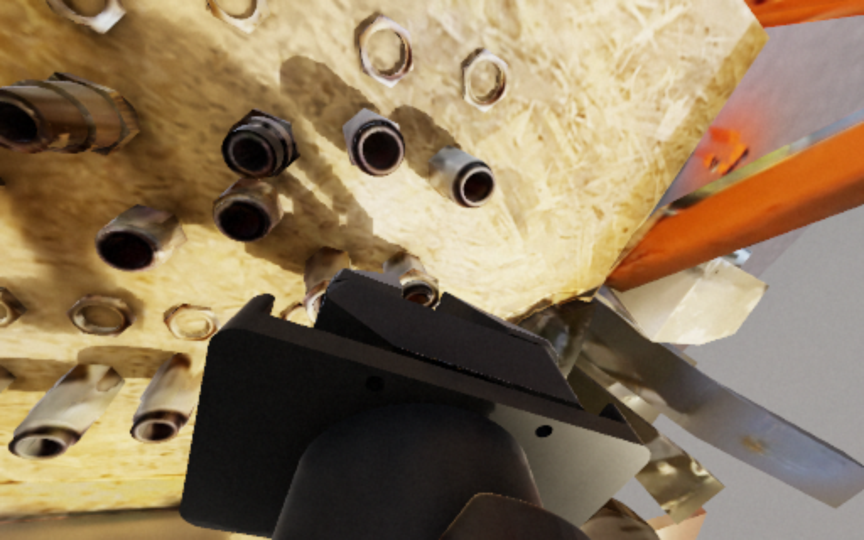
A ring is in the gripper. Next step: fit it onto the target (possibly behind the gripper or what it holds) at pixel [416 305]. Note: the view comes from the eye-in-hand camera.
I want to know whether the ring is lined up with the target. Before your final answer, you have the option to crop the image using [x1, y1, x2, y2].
[330, 210, 500, 380]
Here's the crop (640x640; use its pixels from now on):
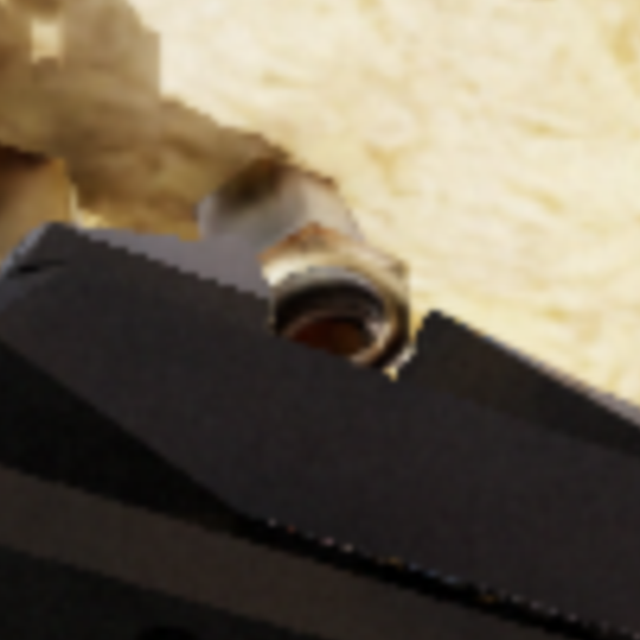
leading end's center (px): (323, 308)
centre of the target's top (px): (323, 360)
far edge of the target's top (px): (344, 408)
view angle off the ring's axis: 32°
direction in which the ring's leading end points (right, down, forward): [-0.01, -0.47, 0.88]
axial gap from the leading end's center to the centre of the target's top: 3.8 mm
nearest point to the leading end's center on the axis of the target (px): (329, 374)
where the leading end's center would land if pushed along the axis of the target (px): (317, 295)
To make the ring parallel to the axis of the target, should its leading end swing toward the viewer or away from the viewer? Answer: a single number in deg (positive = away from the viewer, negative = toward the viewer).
-6
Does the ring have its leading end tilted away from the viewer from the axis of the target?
yes
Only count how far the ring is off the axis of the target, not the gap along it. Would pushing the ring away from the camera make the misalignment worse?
No
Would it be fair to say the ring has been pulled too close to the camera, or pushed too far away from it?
pulled
